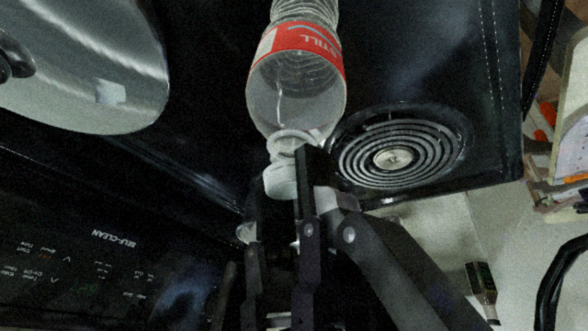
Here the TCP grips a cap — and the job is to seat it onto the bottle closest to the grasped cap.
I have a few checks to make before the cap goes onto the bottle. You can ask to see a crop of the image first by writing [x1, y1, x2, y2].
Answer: [230, 110, 330, 210]
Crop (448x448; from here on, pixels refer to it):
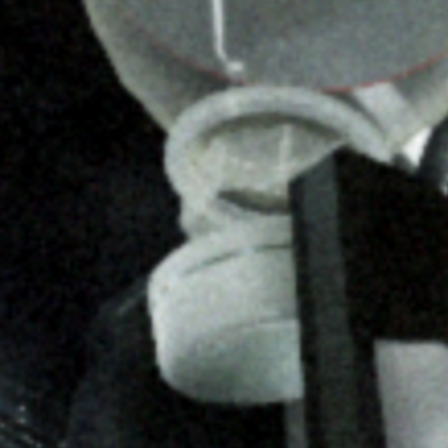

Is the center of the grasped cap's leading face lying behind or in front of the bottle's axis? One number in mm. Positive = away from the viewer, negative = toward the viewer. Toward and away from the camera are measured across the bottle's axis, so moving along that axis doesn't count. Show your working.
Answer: Leading end at (264, 274), bottle at (274, 235)
Gap along the axis ≈ 5.2 mm
Pushed straight on, it lands at (268, 239)
Its miss has a component of 4.0 px away from the viewer
Scale that way ≈ 4.74 px/mm
Offset = 4.0 / 4.74 = 0.8 mm
Answer: 0.8

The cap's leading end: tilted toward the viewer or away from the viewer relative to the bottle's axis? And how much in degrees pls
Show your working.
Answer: If it were straight, the cap would be seen about 57° from end-on
It's seen about 64° from end-on
Its rear end leans 64 - 57 = 7° away from the viewer, so its leading end points toward the viewer
Answer: toward, 7°

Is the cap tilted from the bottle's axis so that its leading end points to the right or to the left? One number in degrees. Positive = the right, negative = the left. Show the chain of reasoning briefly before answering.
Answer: Leading end at (264, 274)
10 mm back along its center line: (274, 352)
If it were straight, that would be at (255, 347)
The difference has a component of 19.2 px to the right
At about 8.66 px/mm, that's 19.2 / 8.66 = 2.2 mm
Its rear end leans asin(2.2 / 10) = 13° that way, so its leading end points to the left
Answer: -13

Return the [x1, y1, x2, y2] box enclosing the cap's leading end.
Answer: [148, 215, 378, 324]

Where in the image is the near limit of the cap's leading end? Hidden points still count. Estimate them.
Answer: (273, 215)

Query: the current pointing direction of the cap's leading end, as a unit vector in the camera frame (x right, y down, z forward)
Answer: [-0.13, -0.88, 0.45]

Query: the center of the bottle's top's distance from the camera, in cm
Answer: 14.2 cm

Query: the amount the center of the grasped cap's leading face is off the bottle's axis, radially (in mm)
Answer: 1.1 mm
